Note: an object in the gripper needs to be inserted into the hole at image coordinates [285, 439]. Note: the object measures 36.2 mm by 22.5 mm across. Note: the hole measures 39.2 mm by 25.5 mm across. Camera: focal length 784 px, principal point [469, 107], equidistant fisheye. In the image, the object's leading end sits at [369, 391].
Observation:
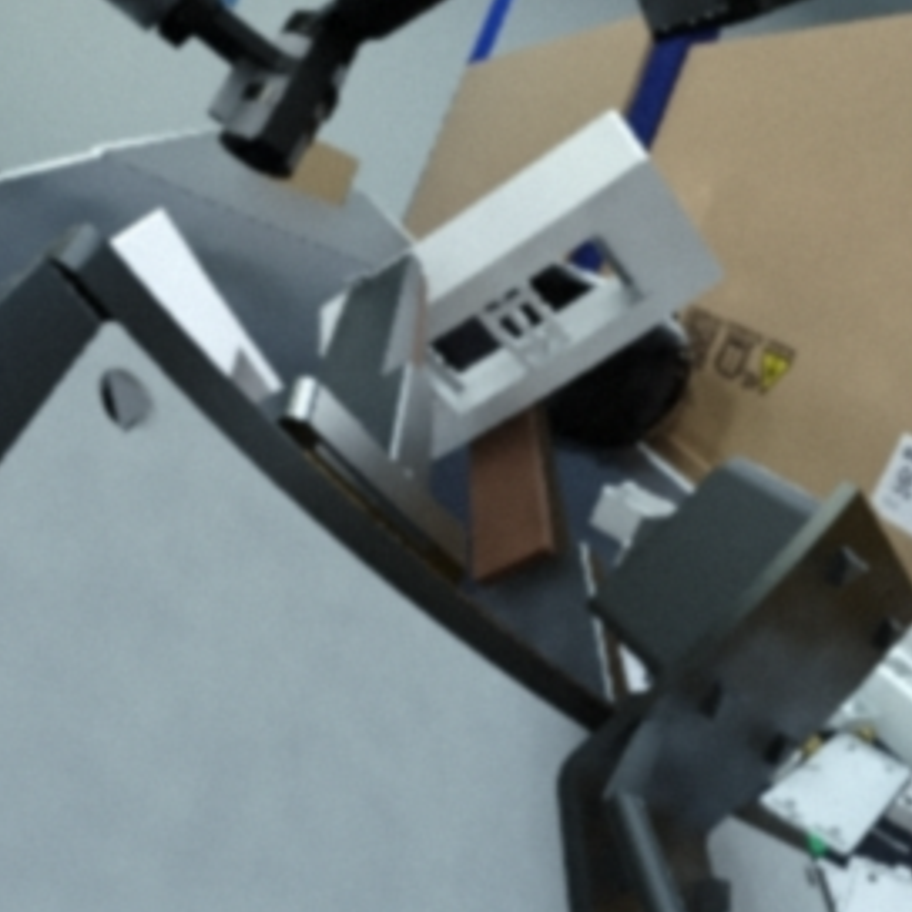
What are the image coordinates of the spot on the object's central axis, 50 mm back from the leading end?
[560, 270]
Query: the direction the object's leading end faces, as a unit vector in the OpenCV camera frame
[-0.81, 0.58, 0.12]
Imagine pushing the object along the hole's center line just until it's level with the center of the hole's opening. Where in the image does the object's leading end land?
[303, 429]
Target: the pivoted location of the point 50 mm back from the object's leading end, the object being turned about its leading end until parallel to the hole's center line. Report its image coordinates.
[562, 270]
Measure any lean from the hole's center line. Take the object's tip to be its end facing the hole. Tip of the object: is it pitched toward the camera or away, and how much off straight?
Away, 13°
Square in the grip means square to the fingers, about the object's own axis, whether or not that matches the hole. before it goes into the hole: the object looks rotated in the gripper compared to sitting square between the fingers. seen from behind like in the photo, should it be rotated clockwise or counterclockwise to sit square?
clockwise
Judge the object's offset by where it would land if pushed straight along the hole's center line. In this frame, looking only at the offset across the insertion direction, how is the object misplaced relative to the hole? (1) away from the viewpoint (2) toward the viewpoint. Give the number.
1
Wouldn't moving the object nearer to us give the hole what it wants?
Yes
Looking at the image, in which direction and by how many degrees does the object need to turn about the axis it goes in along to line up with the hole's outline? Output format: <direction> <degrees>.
clockwise 13
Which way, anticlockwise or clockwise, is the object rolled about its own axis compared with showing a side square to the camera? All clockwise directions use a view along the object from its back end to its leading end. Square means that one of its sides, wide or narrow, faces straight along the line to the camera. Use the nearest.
anticlockwise
